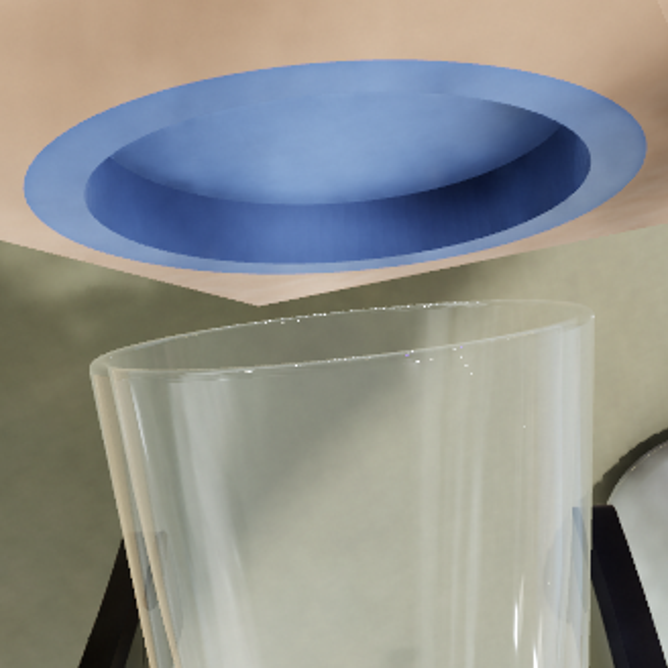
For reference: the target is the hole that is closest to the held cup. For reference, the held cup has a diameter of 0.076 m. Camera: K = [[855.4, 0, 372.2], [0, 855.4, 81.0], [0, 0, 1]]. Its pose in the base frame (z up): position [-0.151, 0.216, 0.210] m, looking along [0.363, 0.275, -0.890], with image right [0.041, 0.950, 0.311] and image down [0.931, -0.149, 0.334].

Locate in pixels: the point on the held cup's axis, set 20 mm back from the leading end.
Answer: (357, 464)
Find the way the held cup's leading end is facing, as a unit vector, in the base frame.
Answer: [-0.85, 0.10, -0.52]
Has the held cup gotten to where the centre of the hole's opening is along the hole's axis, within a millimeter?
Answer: No
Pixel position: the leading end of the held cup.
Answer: (345, 328)
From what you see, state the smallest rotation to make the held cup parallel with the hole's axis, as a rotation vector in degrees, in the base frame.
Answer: [1, -15, -5]
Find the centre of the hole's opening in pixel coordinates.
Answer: (342, 199)
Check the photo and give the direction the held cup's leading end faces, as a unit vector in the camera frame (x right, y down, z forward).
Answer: [-0.10, -0.98, 0.19]
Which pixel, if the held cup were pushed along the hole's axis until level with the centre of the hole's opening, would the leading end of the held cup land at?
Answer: (337, 216)
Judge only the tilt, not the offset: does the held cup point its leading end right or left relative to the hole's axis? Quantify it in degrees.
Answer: 1 degree left
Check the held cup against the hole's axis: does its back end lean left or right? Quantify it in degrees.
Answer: 1 degree right
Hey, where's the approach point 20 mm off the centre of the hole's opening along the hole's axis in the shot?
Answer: (351, 329)
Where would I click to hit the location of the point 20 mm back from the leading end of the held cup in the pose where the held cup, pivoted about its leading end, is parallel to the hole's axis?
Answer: (354, 468)
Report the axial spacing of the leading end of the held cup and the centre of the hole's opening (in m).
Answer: 0.018
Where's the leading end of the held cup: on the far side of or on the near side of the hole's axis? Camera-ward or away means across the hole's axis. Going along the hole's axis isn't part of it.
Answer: Far side
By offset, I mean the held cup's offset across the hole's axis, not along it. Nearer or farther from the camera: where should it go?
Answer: nearer
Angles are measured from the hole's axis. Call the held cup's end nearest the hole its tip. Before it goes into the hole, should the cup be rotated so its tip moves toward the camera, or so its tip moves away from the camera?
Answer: It should be rotated so its tip moves away from the camera.
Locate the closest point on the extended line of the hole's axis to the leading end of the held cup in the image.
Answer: (350, 316)
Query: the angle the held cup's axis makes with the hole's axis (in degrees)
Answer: 15
